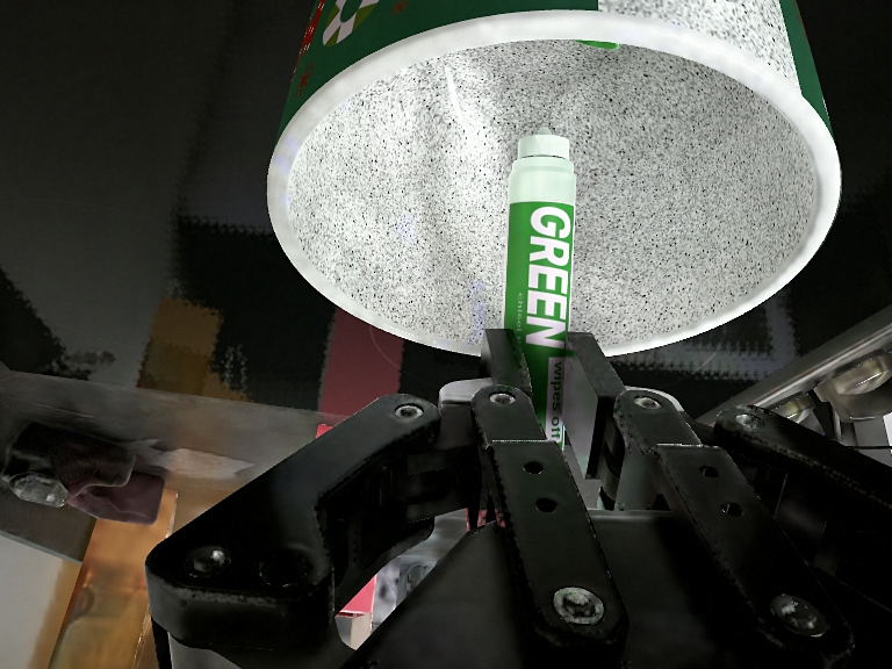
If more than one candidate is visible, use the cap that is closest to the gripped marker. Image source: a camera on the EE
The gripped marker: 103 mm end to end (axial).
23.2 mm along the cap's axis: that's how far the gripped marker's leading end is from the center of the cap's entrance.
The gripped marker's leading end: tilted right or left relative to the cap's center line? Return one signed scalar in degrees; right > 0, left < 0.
-14

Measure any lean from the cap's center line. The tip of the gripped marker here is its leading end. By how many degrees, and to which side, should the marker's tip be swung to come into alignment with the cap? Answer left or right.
14 degrees, right

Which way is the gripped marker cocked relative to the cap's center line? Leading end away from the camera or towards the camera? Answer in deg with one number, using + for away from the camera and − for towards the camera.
13

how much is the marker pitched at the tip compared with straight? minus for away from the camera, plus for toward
-13°

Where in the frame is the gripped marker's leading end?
[544, 127]

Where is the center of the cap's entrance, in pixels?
[589, 39]

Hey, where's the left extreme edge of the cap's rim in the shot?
[561, 31]

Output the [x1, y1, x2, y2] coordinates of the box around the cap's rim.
[561, 30, 617, 48]

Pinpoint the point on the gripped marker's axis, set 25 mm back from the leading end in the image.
[540, 222]

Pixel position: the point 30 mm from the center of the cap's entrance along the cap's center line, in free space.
[552, 157]

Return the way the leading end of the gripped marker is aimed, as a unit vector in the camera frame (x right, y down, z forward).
[0.04, -1.00, -0.03]

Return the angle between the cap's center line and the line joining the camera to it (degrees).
79

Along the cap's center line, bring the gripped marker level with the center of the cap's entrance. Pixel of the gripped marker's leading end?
[572, 35]

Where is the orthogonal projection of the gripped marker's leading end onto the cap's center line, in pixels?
[560, 131]
